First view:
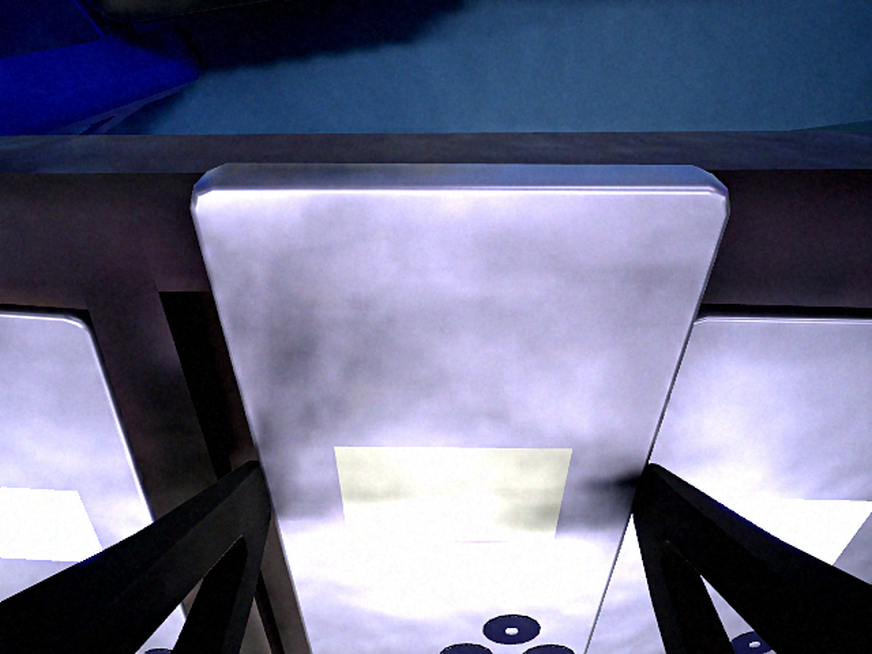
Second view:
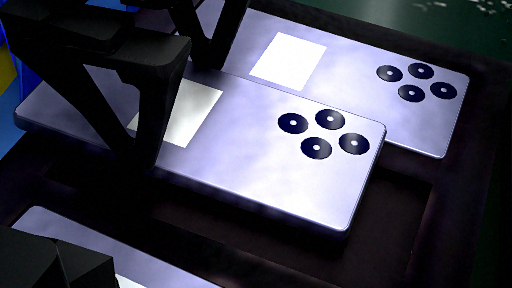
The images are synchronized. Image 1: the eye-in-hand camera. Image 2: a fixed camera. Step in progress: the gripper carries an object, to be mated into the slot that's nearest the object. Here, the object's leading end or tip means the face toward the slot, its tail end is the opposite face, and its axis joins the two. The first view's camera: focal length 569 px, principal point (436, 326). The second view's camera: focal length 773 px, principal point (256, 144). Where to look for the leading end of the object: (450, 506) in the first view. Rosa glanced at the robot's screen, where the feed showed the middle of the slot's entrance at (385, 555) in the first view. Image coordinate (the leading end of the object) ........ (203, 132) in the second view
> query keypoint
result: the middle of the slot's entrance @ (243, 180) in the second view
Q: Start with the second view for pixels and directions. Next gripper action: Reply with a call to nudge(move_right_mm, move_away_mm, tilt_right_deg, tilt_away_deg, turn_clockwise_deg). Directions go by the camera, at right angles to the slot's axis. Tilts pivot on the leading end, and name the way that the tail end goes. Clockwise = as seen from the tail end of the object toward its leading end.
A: nudge(20.3, -24.3, -1, 0, 1)
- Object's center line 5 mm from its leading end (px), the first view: (450, 525)
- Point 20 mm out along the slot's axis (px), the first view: (378, 632)
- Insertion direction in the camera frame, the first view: [0.01, -0.58, 0.82]
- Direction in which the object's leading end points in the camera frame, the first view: [0.01, -0.59, 0.81]
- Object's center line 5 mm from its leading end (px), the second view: (204, 124)
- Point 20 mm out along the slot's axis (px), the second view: (247, 148)
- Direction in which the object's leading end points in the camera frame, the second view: [-0.11, 0.72, 0.68]
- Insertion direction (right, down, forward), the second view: [-0.10, 0.73, 0.68]
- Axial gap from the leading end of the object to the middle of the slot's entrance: 5.2 mm
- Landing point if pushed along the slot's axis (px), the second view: (203, 140)
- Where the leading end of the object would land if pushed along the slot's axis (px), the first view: (449, 488)
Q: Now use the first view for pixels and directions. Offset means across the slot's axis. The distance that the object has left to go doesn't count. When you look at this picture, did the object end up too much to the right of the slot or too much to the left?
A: right
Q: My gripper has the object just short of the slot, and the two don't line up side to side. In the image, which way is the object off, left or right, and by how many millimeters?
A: Right, 15.3 mm
